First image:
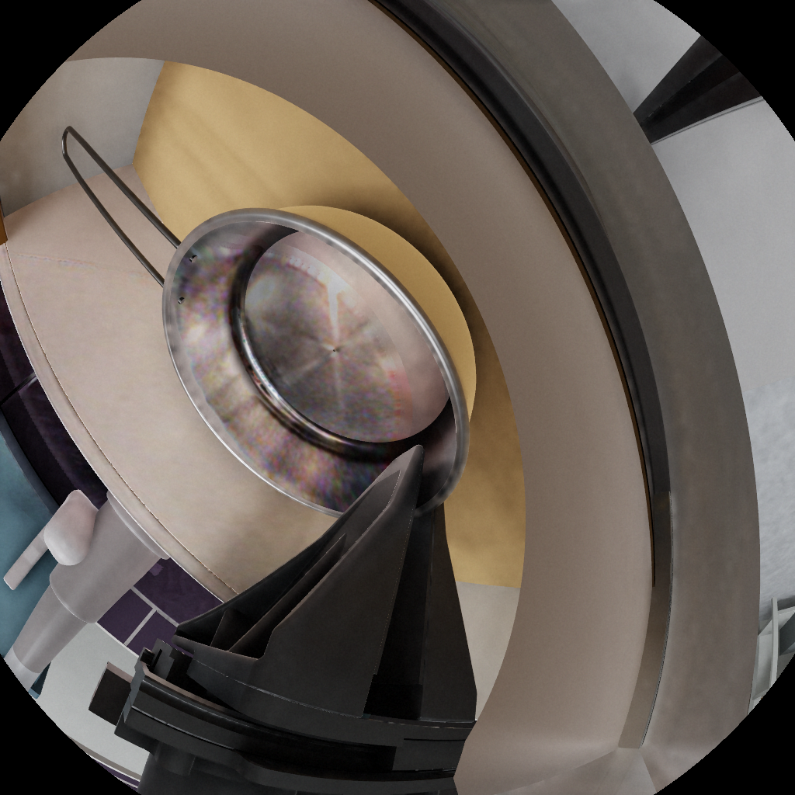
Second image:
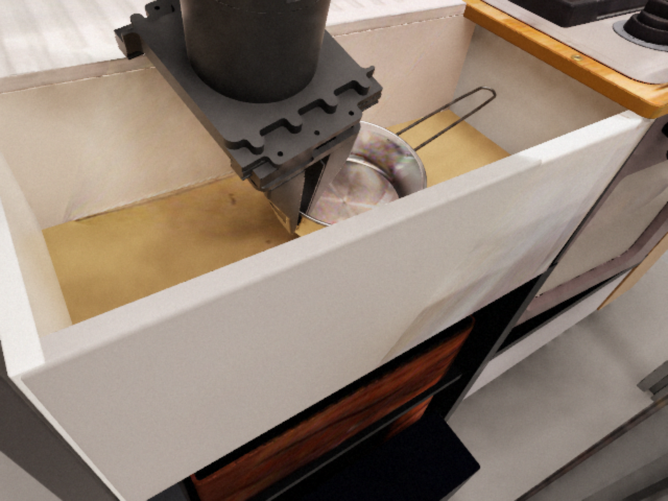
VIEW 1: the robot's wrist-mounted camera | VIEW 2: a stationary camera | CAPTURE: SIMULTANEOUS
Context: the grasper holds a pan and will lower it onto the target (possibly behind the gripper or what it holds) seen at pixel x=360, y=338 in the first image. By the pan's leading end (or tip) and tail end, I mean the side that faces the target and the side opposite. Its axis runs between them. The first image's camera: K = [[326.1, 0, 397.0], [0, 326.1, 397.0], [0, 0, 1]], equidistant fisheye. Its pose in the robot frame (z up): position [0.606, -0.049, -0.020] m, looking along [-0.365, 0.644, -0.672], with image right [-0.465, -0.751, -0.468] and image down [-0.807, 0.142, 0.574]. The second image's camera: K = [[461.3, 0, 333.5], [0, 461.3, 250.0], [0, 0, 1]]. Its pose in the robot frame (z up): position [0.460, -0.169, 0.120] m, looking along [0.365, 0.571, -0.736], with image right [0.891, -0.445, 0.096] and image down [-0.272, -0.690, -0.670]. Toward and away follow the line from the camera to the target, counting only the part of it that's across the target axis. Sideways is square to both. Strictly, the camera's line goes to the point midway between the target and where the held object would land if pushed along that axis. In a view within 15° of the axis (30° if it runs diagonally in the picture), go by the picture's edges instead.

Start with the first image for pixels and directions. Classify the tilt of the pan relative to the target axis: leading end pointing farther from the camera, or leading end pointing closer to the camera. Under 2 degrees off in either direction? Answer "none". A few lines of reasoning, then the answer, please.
Leading end at (335, 349)
30 mm back along its center line: (279, 404)
If it were straight, that would be at (271, 403)
The difference has a component of 4.8 px closer to the camera
At about 1.63 px/mm, that's 4.8 / 1.63 = 2.9 mm
Its tail end leans asin(2.9 / 30) = 6° that way, so its leading end points farther from the camera
Final answer: farther
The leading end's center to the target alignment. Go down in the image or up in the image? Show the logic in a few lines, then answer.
Leading end at (335, 349), target at (360, 338)
Gap along the axis ≈ 11.9 mm
Pushed straight on, it lands at (355, 333)
Its miss has a component of 6.6 px up in the image
Scale that way ≈ 2.83 px/mm
Offset = 6.6 / 2.83 = 2.3 mm
Final answer: down
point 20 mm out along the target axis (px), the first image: (325, 367)
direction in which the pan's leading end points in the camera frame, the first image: [0.37, -0.58, 0.73]
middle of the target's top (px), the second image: (339, 215)
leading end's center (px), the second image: (343, 201)
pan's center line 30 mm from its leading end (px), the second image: (349, 170)
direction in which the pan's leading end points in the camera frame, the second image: [-0.11, 0.58, 0.80]
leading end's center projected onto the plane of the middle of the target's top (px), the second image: (341, 214)
